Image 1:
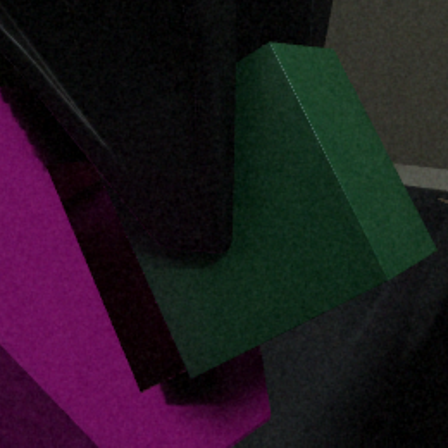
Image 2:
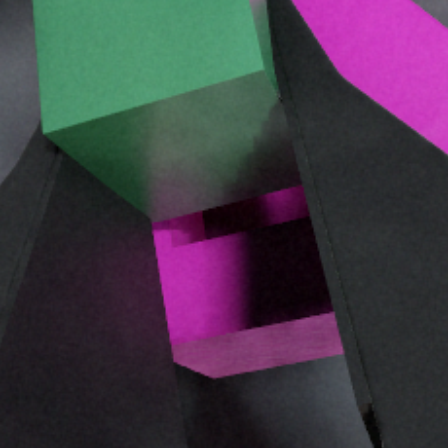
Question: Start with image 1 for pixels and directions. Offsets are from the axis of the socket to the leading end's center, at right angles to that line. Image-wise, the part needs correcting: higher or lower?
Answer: Higher
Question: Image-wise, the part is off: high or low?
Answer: Low
